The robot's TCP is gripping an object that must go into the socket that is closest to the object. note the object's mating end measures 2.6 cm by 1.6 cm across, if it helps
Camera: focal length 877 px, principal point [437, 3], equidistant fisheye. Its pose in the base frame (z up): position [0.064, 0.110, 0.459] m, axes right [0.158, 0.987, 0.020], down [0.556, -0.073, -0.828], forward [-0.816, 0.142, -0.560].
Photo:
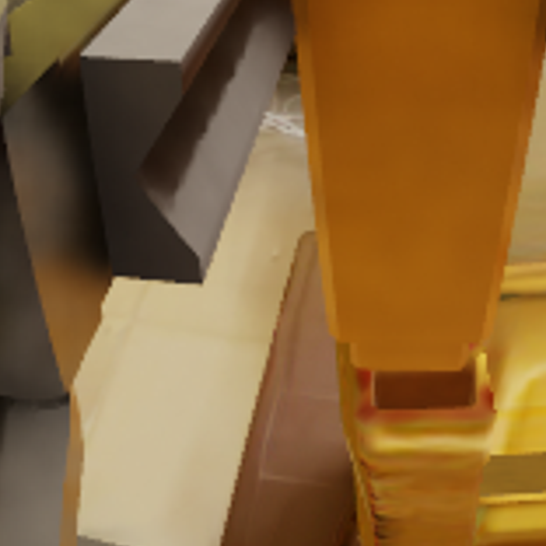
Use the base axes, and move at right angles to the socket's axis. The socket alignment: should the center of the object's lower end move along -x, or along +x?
-x
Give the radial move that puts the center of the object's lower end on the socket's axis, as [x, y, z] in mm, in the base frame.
[-6.0, 4.7, 0.0]
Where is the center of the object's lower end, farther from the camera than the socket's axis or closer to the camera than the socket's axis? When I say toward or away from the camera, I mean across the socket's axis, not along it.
Closer
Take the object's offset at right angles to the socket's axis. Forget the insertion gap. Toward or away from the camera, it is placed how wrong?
Too much toward the camera
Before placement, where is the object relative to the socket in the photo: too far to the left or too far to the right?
It's too far to the left.
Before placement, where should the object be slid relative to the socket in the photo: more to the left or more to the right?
It should be slid more to the right.
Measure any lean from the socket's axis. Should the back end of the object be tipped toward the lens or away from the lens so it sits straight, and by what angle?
Away from the lens, 7°
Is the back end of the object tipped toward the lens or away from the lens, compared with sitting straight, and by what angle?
Toward the lens, 7°
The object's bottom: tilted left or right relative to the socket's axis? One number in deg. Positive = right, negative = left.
-1
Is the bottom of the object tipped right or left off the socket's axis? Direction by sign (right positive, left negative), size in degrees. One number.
-1
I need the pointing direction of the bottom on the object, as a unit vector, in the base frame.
[-0.13, 0.00, -0.99]
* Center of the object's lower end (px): [409, 339]
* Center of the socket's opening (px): [424, 381]
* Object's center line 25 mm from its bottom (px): [410, 285]
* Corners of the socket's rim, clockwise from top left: [372, 355], [474, 353], [479, 407], [371, 410]
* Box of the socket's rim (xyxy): [371, 353, 479, 410]
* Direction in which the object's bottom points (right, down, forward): [-0.04, 0.75, 0.66]
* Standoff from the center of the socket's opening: 30.1 mm
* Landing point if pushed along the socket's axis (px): [409, 402]
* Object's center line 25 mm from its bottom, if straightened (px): [408, 273]
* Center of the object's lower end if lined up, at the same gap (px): [425, 316]
